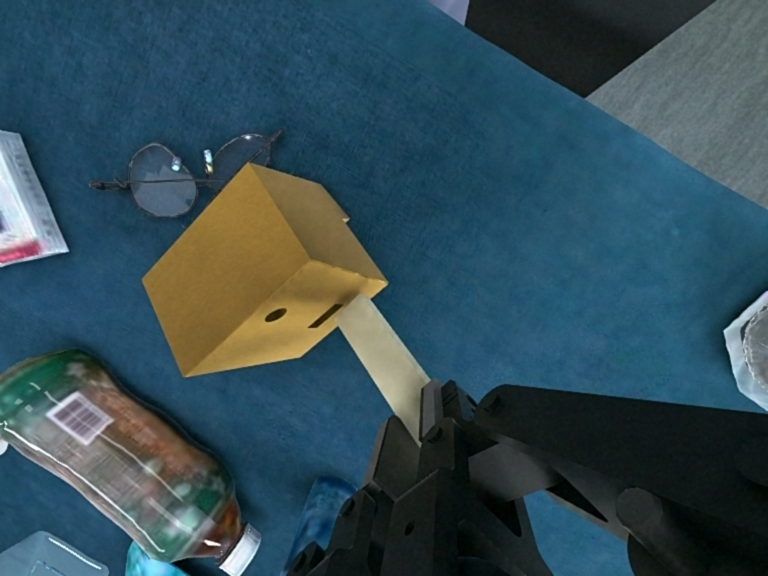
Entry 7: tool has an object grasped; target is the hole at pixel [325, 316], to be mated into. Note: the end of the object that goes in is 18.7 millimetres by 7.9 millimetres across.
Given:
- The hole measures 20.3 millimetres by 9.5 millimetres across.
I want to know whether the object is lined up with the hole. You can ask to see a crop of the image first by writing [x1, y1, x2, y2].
[230, 220, 420, 410]
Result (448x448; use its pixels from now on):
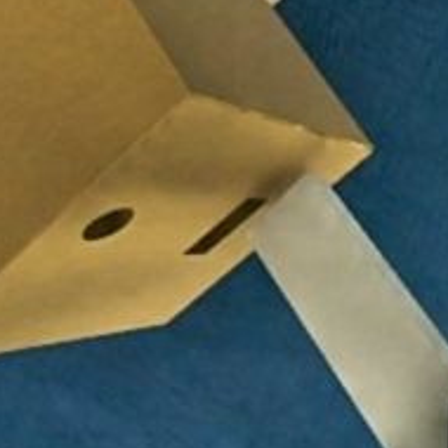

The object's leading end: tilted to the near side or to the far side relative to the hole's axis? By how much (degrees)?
10° to the far side

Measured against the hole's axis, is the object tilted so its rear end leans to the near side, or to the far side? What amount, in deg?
10° to the near side

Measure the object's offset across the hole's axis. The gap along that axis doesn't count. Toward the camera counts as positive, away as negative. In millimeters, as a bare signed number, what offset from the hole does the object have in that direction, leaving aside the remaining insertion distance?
6.4

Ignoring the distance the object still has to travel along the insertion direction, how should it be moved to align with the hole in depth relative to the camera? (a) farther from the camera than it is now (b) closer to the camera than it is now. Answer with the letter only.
a
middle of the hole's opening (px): [226, 227]
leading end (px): [285, 206]
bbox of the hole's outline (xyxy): [181, 197, 269, 255]
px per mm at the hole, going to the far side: 1.5
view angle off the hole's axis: 71°
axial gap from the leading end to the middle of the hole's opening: 5.4 mm
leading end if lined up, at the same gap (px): [238, 247]
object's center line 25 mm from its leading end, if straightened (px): [350, 305]
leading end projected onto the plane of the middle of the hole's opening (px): [272, 186]
